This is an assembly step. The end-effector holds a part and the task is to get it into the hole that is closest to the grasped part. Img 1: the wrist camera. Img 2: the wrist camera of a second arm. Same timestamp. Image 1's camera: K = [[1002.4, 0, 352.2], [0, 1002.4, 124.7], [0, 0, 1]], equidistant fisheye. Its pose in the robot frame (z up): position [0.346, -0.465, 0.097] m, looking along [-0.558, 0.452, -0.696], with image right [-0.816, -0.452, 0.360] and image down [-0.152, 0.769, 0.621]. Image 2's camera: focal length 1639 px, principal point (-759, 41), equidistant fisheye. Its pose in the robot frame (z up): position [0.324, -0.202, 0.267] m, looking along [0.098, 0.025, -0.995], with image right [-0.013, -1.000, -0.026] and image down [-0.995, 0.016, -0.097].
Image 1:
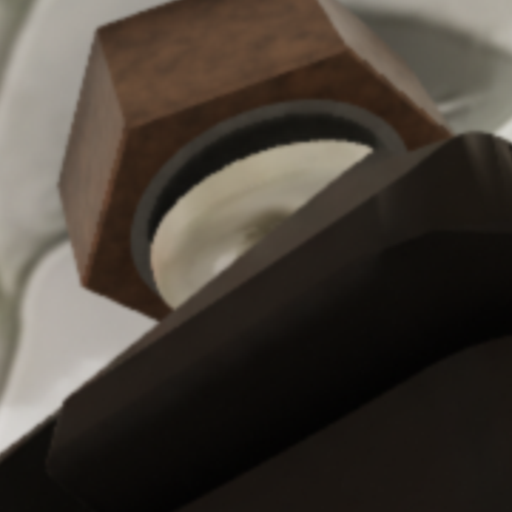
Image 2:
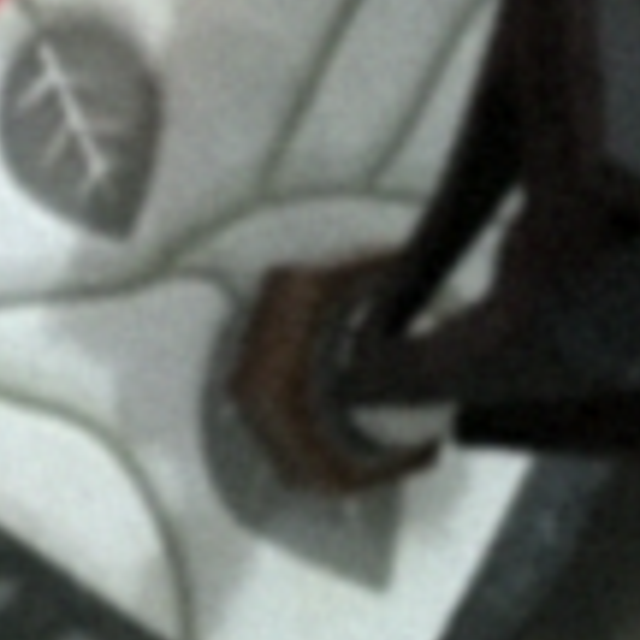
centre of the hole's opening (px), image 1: (275, 217)
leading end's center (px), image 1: (278, 225)
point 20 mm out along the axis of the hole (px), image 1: (335, 347)
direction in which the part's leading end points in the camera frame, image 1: [-0.34, -0.73, 0.59]
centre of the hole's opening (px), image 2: (382, 371)
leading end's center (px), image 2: (407, 358)
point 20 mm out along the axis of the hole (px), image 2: (449, 380)
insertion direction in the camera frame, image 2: [0.03, 0.10, 0.99]
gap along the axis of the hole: 0.0043 m
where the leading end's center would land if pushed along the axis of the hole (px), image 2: (393, 356)
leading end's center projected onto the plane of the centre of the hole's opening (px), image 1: (267, 199)
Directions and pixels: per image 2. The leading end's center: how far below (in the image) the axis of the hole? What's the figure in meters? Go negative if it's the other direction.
-0.0029
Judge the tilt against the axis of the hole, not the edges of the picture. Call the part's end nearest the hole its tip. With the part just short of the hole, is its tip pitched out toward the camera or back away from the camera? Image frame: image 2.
Back away from the camera
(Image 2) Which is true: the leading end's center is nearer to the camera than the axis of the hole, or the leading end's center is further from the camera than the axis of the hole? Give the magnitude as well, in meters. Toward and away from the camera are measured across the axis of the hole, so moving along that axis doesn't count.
further, 0.0021 m
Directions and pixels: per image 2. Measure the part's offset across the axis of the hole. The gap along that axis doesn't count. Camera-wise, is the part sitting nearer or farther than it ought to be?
farther
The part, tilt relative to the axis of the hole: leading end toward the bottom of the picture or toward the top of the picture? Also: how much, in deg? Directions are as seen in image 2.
up, 5°
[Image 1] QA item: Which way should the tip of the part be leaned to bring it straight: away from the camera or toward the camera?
The tip should be leaned 8° away from the camera.
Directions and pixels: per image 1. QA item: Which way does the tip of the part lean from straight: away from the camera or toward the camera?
The tip leans 8° toward the camera.
